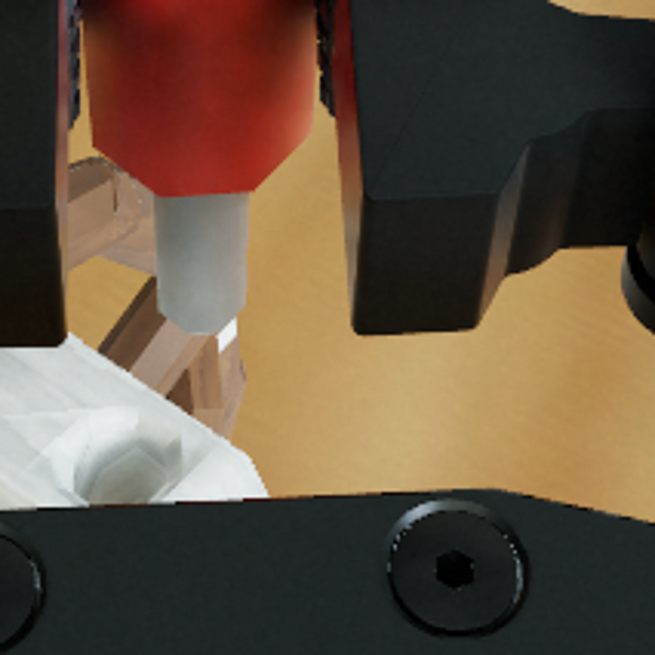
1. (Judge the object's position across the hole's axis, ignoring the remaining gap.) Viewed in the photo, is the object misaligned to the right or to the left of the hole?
Right

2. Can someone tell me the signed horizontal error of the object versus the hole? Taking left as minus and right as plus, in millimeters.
+6.6 mm

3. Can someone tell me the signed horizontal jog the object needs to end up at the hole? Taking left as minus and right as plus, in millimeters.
-6.6 mm

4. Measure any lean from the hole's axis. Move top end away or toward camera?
away

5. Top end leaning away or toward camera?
toward

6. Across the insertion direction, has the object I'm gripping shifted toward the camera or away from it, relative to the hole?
It has shifted away from the camera.

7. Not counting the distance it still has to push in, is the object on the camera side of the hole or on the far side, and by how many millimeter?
On the far side, 2.0 mm.
